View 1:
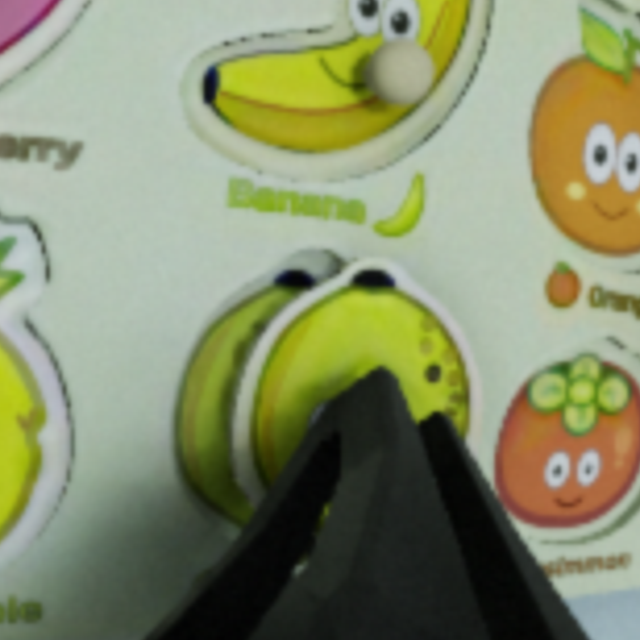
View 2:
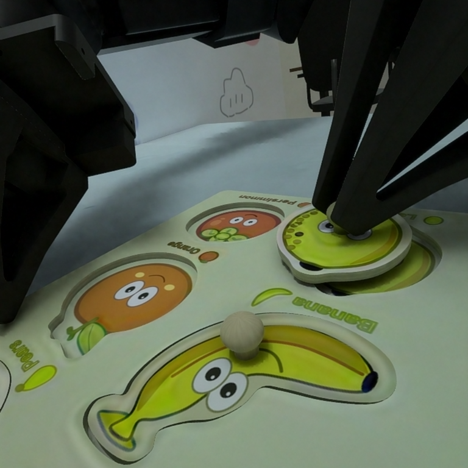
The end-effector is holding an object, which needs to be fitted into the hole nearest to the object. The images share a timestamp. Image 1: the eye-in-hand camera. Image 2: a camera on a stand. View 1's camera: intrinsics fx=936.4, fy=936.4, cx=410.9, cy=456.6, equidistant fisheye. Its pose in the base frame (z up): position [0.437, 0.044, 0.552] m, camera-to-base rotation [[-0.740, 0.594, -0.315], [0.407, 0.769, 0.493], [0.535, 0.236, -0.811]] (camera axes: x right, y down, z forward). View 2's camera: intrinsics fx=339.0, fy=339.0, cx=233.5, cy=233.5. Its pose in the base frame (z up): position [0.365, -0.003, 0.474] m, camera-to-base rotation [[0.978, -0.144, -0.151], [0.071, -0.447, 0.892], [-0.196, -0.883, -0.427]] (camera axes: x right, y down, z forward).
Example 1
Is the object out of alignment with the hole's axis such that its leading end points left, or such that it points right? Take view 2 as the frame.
left

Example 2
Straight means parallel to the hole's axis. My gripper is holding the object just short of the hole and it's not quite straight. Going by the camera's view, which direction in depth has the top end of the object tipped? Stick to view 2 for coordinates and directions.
Toward the camera

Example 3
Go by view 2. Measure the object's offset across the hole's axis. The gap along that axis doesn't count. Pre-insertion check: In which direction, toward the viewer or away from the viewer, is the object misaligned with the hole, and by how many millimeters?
Away from the viewer, 4.2 mm

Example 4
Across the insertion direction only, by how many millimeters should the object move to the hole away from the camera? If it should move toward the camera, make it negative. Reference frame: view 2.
-4.2 mm
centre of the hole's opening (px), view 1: [301, 413]
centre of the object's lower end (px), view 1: [356, 419]
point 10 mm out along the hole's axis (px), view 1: [326, 425]
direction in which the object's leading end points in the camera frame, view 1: [-0.45, -0.19, 0.87]
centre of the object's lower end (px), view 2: [340, 238]
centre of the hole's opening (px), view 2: [364, 251]
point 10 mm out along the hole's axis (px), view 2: [363, 228]
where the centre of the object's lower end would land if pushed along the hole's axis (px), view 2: [341, 246]
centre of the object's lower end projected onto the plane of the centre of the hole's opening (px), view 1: [346, 415]
